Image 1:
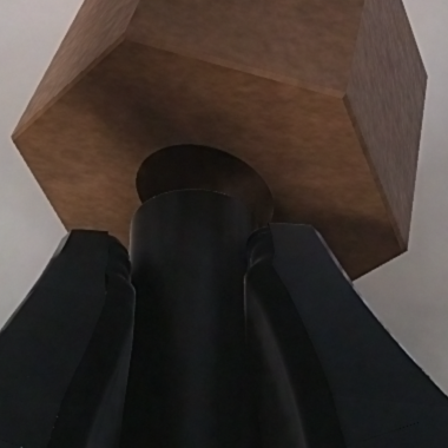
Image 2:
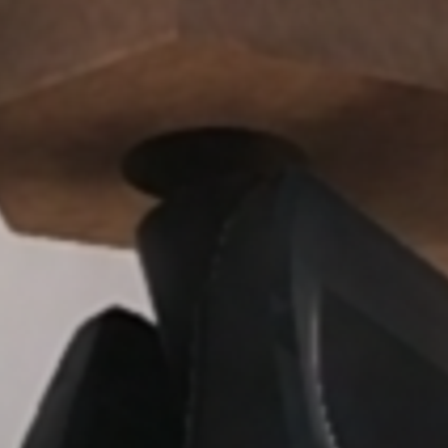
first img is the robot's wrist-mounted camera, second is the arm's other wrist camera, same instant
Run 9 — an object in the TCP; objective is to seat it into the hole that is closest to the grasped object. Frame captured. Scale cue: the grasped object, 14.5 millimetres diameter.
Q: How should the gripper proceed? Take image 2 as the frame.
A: Swing the object's tail end 15° to the left and 4° away from the viewer, pivoting on its leading end. Then guide it straight in.
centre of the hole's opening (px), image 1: [203, 196]
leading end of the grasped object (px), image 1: [194, 224]
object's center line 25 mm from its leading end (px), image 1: [191, 442]
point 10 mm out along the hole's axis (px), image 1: [182, 262]
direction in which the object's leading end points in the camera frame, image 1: [0.01, -0.70, 0.71]
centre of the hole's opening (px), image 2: [215, 168]
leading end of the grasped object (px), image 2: [214, 216]
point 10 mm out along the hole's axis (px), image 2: [216, 276]
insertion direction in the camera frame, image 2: [-0.04, -0.88, 0.47]
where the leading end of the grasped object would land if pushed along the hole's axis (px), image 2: [214, 168]
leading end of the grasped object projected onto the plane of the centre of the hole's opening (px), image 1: [203, 195]
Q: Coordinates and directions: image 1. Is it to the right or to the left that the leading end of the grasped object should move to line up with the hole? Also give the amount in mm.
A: right, 0.1 mm
